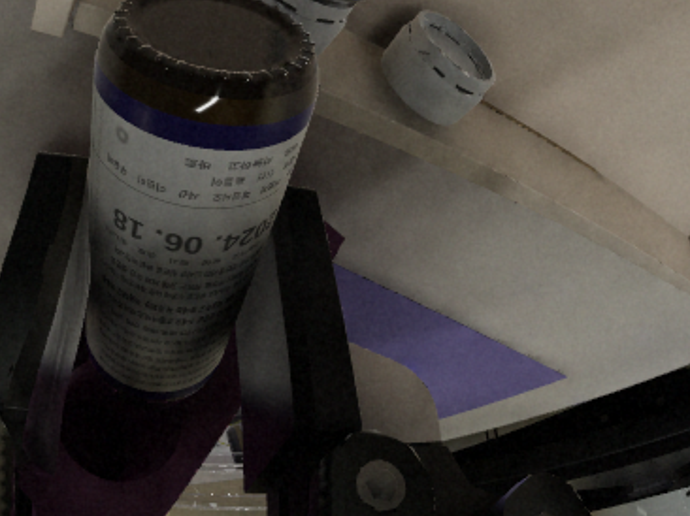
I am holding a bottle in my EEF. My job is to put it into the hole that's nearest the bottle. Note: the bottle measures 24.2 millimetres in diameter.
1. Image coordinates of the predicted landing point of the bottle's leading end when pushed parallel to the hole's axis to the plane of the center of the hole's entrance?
(142, 373)
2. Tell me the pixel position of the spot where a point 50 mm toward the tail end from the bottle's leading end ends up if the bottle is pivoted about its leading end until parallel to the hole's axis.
(281, 240)
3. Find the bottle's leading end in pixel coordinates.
(149, 367)
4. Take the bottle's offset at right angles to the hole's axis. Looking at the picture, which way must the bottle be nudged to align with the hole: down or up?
Down
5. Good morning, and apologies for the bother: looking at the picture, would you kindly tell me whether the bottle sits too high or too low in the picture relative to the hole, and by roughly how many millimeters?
Too high, by 9.2 mm
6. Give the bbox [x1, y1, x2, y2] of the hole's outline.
[55, 355, 181, 481]
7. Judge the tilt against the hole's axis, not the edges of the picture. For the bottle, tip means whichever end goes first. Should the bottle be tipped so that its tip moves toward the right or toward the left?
Its tip should move toward the left.
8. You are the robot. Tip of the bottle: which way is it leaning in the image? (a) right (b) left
a
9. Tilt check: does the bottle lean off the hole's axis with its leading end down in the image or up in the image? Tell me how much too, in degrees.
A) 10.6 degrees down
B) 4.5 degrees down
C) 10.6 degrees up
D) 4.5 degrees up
A
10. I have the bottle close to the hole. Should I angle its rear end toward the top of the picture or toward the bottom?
Bottom
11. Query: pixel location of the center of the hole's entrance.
(120, 416)
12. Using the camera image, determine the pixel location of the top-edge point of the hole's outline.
(122, 355)
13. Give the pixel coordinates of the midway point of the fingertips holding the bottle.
(174, 219)
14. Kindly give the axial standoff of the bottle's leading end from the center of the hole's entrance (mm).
4.5 mm
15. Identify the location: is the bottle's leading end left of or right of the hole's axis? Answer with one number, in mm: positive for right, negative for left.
+4.2
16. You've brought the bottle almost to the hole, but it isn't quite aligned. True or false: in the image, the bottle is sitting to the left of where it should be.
False
